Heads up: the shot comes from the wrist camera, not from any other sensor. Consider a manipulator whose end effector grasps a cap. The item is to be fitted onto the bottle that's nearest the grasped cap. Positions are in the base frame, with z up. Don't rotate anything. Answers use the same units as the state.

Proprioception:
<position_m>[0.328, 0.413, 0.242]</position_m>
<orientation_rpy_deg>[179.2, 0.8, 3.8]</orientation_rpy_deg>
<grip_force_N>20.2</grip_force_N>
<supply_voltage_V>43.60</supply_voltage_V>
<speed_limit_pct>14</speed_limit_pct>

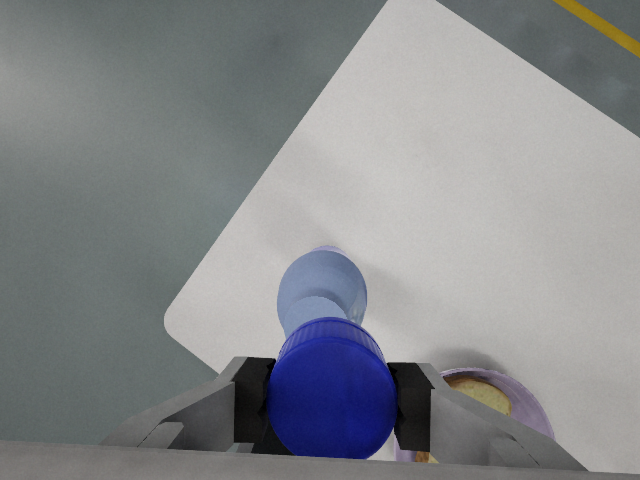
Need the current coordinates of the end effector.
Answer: [0.328, 0.413, 0.242]
